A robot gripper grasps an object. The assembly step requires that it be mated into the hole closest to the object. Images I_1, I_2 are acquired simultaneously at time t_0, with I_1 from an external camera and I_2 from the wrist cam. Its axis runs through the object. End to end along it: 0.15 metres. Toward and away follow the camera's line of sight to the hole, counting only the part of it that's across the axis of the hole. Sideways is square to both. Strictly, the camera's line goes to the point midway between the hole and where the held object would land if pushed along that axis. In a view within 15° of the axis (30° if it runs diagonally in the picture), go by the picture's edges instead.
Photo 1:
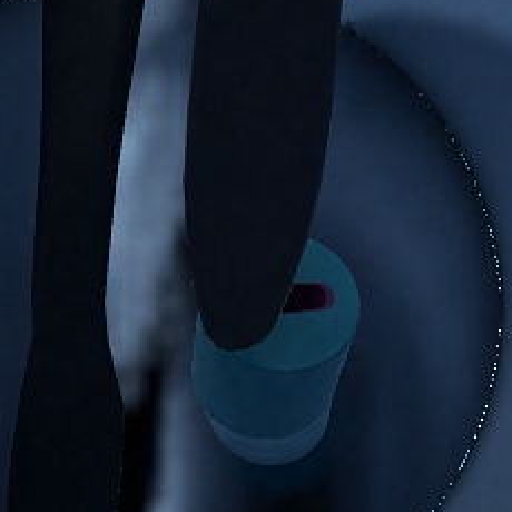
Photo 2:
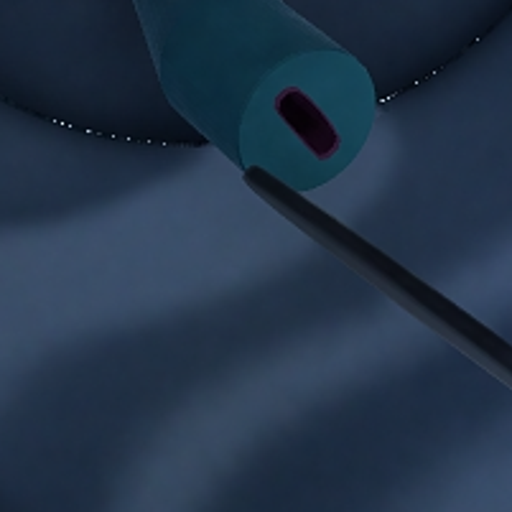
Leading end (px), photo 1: (238, 340)
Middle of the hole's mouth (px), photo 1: (281, 298)
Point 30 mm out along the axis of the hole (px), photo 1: (312, 164)
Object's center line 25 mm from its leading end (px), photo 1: (249, 212)
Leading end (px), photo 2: (257, 179)
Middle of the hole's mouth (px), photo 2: (308, 122)
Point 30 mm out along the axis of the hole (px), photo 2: (436, 229)
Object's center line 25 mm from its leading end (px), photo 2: (371, 263)
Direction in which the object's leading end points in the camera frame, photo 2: [-0.59, -0.31, 0.74]
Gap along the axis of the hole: 10 mm
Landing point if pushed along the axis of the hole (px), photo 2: (217, 143)
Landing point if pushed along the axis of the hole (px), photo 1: (231, 378)

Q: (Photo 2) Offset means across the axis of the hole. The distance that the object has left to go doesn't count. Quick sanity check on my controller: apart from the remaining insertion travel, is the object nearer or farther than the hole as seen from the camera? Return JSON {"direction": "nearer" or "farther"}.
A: {"direction": "nearer"}

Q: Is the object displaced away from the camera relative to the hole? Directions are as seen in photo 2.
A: No

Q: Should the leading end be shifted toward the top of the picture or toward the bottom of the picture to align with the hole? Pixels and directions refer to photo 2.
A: Up

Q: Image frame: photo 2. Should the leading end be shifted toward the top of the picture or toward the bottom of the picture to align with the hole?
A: Up

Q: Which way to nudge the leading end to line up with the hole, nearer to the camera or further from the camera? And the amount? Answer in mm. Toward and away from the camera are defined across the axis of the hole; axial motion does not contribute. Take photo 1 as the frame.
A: 12 mm further

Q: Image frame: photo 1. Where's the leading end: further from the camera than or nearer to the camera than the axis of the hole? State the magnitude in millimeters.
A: 12 mm nearer

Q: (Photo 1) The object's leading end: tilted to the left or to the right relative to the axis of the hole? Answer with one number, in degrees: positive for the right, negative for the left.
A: 2.8

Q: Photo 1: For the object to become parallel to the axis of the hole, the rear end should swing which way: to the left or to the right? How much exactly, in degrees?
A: 2.8 deg right
